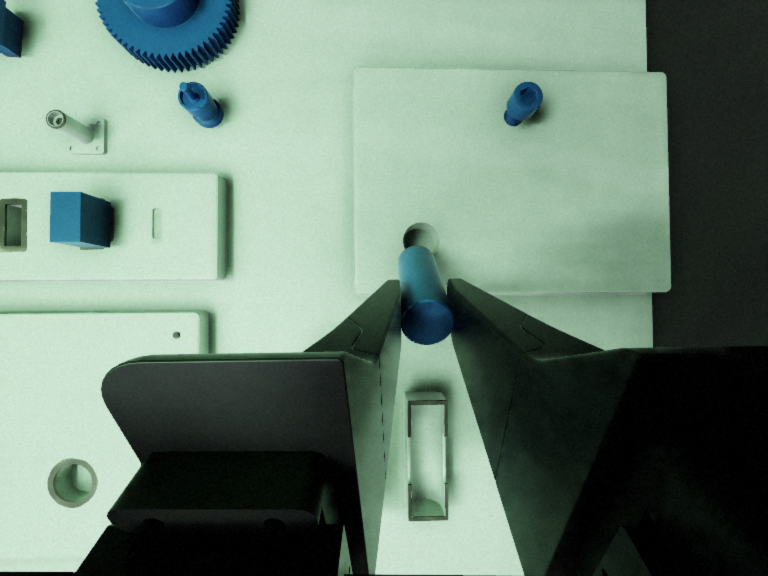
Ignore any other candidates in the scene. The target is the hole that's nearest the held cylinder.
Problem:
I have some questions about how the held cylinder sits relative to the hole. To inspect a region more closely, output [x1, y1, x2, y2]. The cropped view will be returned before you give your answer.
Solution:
[300, 170, 500, 370]
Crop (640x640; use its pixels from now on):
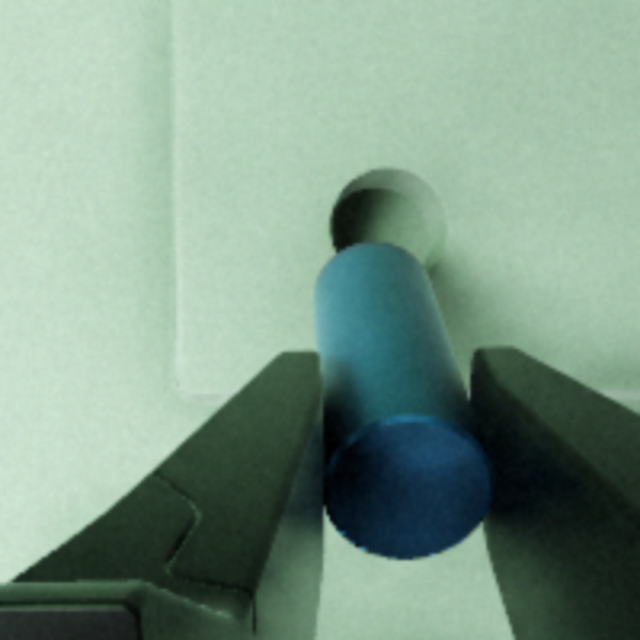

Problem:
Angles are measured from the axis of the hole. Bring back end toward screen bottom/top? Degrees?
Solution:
Toward screen top, 27°

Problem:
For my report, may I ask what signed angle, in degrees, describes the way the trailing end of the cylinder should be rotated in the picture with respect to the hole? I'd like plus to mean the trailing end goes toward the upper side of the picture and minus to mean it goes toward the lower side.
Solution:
+27°

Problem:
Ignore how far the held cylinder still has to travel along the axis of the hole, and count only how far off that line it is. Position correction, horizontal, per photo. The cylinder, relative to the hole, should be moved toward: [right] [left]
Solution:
Right

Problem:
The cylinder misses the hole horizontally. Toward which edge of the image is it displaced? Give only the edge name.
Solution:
left

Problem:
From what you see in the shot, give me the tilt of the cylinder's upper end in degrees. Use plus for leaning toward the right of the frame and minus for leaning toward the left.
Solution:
-3°

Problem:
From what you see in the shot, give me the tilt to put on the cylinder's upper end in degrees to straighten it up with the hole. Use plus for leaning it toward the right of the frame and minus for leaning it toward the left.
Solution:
3°

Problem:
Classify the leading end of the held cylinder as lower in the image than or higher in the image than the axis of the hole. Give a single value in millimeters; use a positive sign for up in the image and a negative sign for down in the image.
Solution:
-11.0

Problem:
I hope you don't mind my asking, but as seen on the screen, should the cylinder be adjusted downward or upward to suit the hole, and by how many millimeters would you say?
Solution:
Upward, 11.0 mm

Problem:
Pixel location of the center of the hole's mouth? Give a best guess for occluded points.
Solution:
[389, 226]

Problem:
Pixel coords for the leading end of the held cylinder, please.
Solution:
[372, 296]

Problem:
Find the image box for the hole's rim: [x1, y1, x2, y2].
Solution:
[331, 167, 447, 284]

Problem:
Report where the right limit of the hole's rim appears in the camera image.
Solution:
[447, 226]

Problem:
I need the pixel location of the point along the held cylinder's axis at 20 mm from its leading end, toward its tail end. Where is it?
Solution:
[383, 358]

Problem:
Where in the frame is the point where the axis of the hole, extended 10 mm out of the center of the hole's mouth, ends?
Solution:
[400, 213]

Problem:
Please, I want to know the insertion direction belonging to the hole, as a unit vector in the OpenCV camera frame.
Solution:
[-0.03, 0.02, 1.00]

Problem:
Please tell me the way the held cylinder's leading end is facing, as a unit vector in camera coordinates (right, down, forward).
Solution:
[0.02, -0.44, 0.90]

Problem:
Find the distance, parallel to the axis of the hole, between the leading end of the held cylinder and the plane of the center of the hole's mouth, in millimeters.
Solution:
Can't tell exactly from nearly end-on: about 0 to 14 mm. A side view would settle it.

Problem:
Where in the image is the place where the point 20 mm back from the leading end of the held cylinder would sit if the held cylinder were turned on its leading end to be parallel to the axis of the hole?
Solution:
[395, 279]

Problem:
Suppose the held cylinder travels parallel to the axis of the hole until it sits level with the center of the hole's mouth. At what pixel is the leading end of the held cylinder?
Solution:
[364, 302]
